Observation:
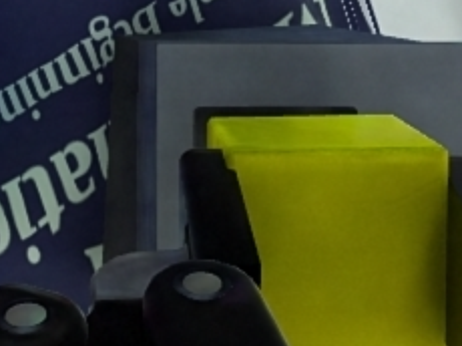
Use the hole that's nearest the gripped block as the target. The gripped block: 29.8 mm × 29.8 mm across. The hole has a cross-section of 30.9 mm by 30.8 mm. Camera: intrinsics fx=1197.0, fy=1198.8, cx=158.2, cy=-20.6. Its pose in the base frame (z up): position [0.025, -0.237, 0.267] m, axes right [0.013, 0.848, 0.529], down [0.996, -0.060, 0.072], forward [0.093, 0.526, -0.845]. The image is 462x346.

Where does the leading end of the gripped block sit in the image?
(301, 209)
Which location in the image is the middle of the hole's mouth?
(276, 190)
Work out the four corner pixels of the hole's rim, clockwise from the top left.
(193, 106), (357, 105), (358, 273), (193, 276)
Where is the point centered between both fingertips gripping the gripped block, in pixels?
(323, 213)
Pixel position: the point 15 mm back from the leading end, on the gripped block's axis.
(319, 233)
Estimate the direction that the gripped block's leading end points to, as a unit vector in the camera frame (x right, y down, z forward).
[-0.05, -0.04, 1.00]
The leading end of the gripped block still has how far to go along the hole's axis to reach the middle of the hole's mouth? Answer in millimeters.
Can't tell exactly when looking along the axis: probably 27 to 51 mm. A side view would settle it.
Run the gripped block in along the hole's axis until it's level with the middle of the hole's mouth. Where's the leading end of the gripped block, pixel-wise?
(260, 184)
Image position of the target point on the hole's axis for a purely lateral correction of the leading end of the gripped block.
(319, 215)
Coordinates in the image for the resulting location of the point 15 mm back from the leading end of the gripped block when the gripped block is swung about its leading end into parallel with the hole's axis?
(325, 223)
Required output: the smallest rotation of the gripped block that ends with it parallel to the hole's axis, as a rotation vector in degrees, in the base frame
[-4, -5, -3]
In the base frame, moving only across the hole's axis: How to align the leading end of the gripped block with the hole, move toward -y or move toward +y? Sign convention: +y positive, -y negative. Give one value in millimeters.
2.6
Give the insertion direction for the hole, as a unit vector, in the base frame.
[0.14, 0.42, -0.90]
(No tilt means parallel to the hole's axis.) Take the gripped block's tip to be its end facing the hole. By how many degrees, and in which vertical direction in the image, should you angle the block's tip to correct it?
5° down
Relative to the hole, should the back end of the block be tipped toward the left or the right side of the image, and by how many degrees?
Toward the right side, 4 degrees
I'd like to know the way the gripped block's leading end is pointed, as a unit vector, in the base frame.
[0.05, 0.48, -0.88]
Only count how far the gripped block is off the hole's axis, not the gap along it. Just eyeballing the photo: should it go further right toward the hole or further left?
It should go further right.
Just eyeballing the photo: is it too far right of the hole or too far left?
It's too far left.
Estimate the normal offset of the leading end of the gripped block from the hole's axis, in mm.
3.1 mm
